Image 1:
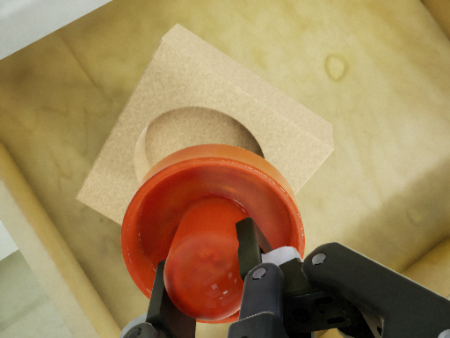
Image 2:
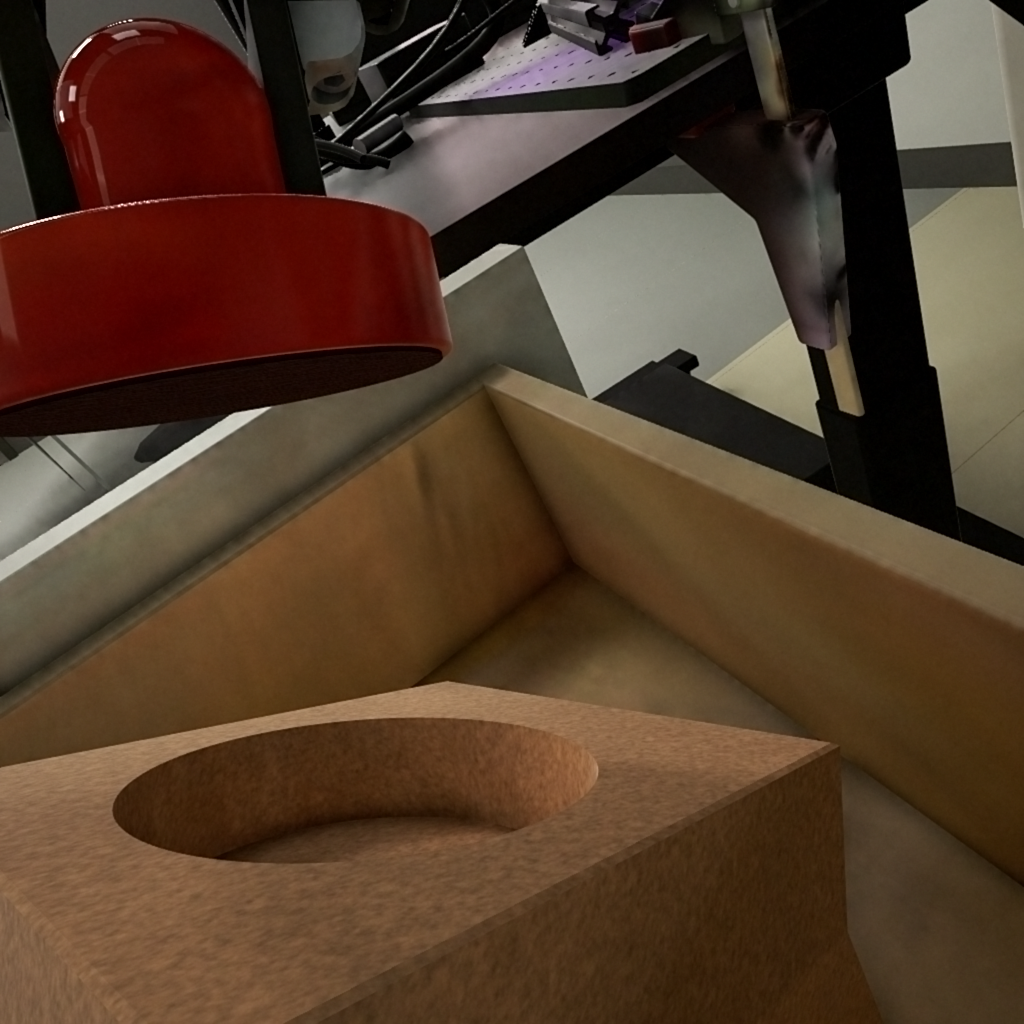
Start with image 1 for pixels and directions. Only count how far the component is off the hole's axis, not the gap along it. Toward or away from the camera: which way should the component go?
Away from the camera

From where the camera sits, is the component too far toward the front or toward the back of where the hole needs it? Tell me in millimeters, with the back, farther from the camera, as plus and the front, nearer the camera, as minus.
-14 mm

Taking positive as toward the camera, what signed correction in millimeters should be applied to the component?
-14 mm

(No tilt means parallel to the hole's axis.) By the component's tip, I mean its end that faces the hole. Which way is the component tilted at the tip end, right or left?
Left

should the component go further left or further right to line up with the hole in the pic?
further left

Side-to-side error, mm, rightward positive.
16 mm

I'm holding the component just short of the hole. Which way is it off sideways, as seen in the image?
Right.

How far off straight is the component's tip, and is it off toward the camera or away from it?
12.2°, away from the camera

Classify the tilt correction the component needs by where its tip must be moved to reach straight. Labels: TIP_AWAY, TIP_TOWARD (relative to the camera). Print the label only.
TIP_TOWARD
